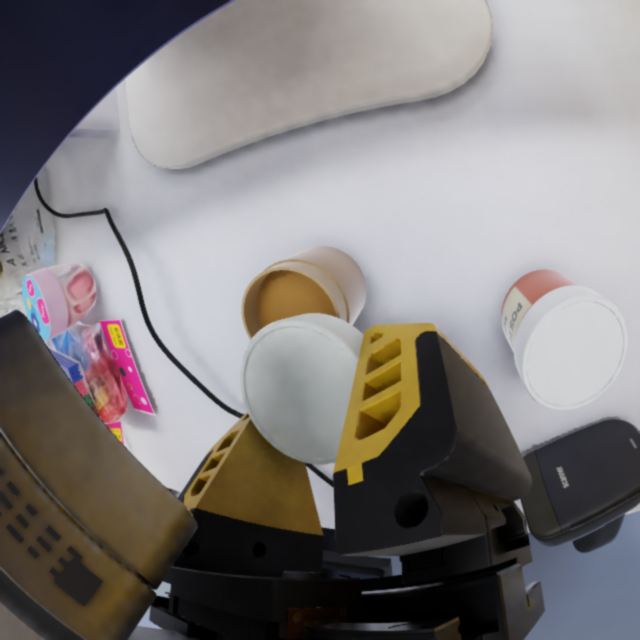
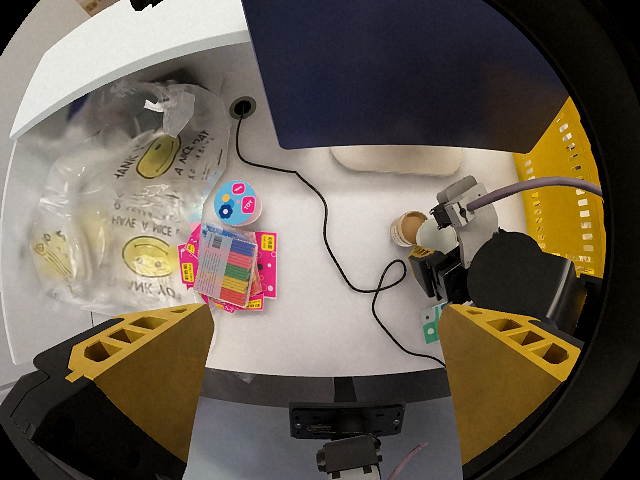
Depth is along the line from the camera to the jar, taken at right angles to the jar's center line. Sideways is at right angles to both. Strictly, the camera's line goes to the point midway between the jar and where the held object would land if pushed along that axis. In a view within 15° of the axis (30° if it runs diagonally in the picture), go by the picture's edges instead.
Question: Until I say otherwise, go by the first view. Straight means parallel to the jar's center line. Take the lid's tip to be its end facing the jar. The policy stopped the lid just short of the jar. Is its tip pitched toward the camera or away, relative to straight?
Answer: Its tip is pitched away from the camera.
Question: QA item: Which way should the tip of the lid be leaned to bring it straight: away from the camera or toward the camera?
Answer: The tip should be leaned 3° toward the camera.
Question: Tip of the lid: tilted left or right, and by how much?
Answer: Right by 14°
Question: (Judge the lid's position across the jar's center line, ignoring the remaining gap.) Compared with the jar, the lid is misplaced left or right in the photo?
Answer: Right
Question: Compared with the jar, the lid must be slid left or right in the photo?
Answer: Left
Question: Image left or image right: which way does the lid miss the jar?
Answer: Image right
